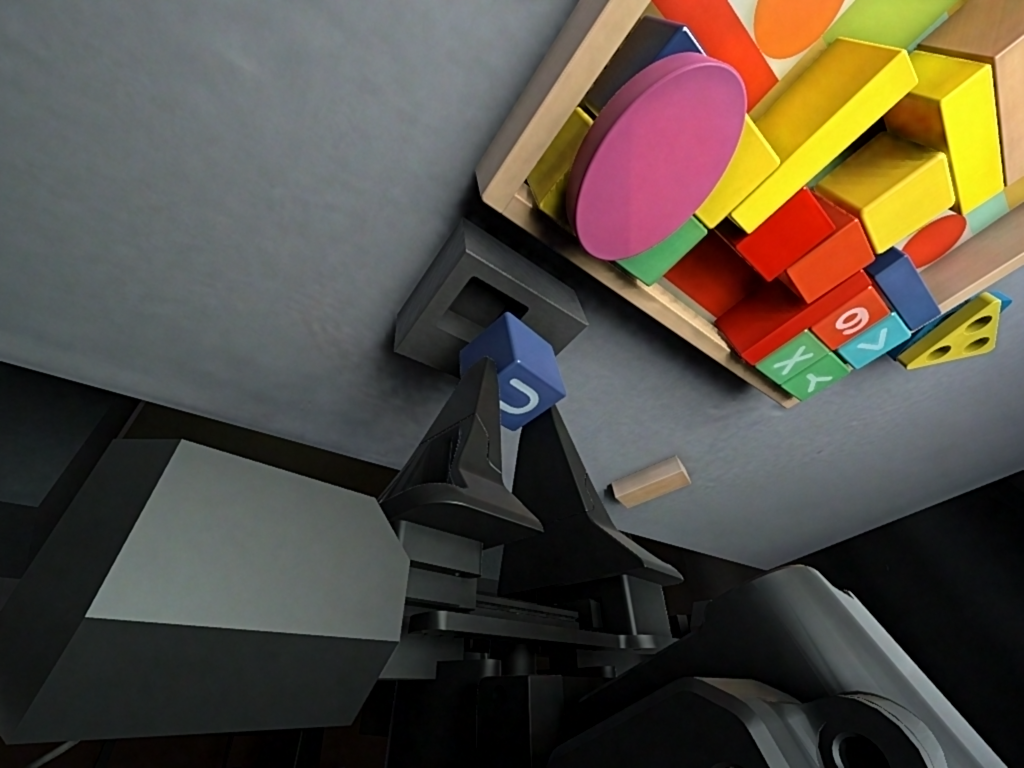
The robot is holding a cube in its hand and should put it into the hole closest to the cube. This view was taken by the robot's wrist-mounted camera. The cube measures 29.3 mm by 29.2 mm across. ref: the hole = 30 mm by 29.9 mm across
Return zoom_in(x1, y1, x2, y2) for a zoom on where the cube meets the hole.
zoom_in(400, 220, 630, 450)
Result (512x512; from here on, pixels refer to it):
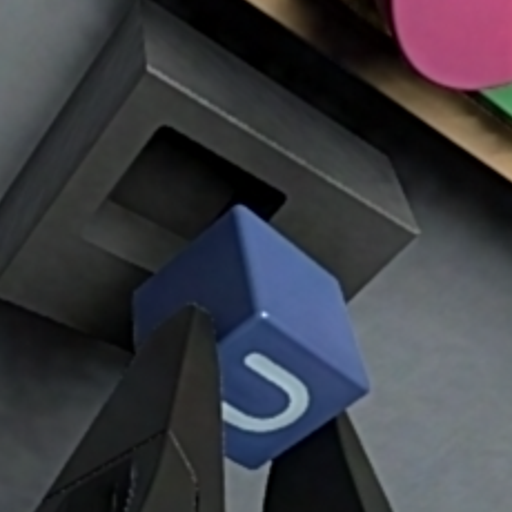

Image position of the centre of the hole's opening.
[183, 216]

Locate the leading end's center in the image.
[235, 287]

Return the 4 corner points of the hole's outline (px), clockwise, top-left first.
[162, 121], [290, 196], [201, 295], [76, 235]

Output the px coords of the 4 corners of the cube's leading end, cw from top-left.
[127, 294], [237, 198], [341, 280], [233, 362]

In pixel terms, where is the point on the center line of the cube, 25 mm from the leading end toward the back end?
[254, 382]

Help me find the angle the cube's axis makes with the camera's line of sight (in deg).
42°

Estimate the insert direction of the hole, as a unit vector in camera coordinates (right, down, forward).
[-0.13, -0.72, 0.69]

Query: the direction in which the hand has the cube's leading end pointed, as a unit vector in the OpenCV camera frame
[-0.14, -0.71, 0.69]

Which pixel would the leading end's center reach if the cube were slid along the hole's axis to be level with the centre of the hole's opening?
[227, 244]

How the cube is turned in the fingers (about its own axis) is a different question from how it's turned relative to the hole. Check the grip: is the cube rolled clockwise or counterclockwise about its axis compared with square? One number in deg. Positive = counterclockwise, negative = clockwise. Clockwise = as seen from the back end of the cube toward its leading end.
-1

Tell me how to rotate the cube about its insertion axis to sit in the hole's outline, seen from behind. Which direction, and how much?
Counterclockwise, 9 degrees

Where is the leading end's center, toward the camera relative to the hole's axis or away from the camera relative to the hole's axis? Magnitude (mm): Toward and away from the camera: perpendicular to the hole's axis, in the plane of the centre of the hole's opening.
Away, 9 mm

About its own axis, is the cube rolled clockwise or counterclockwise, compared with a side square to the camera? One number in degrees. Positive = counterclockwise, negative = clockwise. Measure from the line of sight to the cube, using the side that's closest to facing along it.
35
